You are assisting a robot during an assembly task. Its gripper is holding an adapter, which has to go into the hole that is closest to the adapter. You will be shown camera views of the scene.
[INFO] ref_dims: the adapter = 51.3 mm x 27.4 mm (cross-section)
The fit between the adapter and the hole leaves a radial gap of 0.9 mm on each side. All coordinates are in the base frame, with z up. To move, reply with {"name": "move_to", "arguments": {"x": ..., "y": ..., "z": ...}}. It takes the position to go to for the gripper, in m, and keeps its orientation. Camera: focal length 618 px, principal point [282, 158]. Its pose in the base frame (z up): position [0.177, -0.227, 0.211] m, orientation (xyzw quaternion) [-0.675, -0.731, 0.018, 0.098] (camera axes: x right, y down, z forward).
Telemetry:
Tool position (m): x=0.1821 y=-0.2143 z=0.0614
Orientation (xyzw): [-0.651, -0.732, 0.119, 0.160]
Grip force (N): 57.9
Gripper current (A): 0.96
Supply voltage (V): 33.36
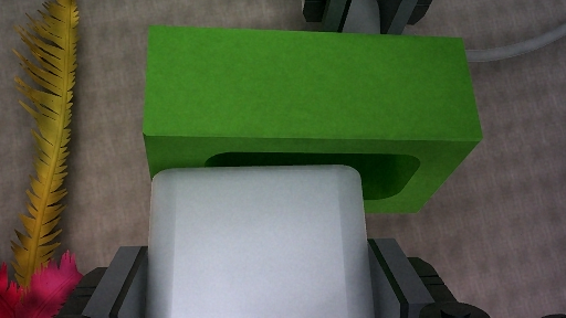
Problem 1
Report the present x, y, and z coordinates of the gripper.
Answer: x=0.1821 y=-0.2143 z=0.0614
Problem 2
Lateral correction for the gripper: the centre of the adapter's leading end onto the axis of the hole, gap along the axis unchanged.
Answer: {"name": "move_to", "arguments": {"x": 0.1798, "y": -0.2014, "z": 0.0655}}
